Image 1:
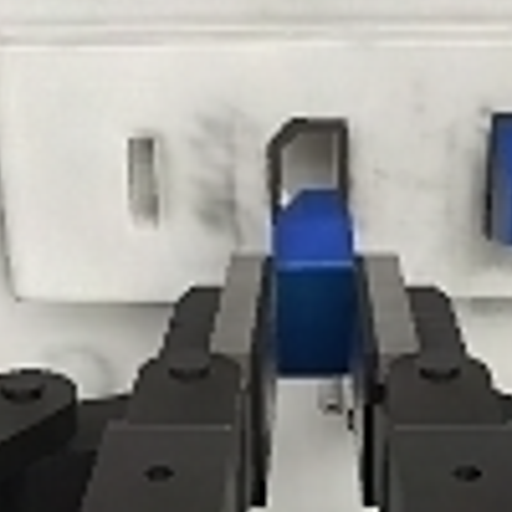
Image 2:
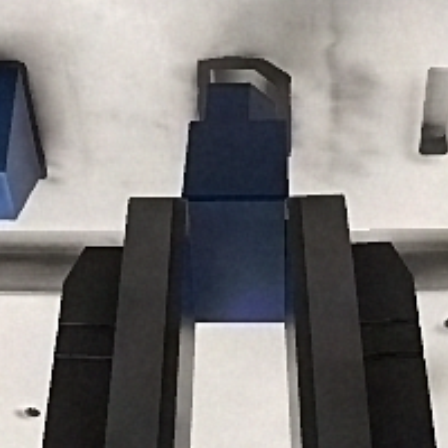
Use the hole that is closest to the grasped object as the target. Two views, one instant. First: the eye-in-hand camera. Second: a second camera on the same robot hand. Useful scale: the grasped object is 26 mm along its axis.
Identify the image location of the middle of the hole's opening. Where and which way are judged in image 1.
(308, 181)

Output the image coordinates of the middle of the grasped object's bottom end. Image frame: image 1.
(310, 235)

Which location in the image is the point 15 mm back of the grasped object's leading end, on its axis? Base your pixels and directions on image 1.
(312, 284)

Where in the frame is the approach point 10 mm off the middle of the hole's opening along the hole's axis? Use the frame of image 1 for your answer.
(309, 205)

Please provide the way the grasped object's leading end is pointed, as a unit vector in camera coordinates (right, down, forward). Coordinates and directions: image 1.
[-0.01, -0.44, 0.90]

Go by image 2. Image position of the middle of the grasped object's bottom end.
(242, 135)

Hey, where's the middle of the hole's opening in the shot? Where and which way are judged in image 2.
(244, 118)

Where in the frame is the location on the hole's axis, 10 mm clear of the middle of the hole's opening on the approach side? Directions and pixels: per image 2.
(244, 164)

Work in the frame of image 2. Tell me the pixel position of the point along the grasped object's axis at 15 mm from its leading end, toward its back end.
(240, 207)

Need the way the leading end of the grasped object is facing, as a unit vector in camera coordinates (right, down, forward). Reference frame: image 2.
[0.09, -0.56, 0.82]

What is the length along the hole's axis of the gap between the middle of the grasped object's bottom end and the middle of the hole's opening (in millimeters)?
9.9

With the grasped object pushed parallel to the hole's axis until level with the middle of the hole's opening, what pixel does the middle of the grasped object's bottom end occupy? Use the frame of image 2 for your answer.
(243, 89)

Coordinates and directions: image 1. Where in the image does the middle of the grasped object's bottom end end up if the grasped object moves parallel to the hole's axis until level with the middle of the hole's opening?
(309, 210)

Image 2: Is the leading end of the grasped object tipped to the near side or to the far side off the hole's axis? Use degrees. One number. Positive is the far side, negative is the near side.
+5

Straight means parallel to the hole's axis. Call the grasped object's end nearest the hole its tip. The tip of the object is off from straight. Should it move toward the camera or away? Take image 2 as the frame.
toward

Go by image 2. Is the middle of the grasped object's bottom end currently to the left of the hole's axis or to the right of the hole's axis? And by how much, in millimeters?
0.3 mm left

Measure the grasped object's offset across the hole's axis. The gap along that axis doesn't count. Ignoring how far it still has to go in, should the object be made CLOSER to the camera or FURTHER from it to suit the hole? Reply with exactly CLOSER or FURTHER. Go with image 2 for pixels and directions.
FURTHER

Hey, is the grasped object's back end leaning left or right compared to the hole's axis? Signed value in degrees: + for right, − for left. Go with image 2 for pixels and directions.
-1

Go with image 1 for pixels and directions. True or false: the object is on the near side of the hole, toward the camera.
False

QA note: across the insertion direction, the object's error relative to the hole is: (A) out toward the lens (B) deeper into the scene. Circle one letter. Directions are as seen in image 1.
B
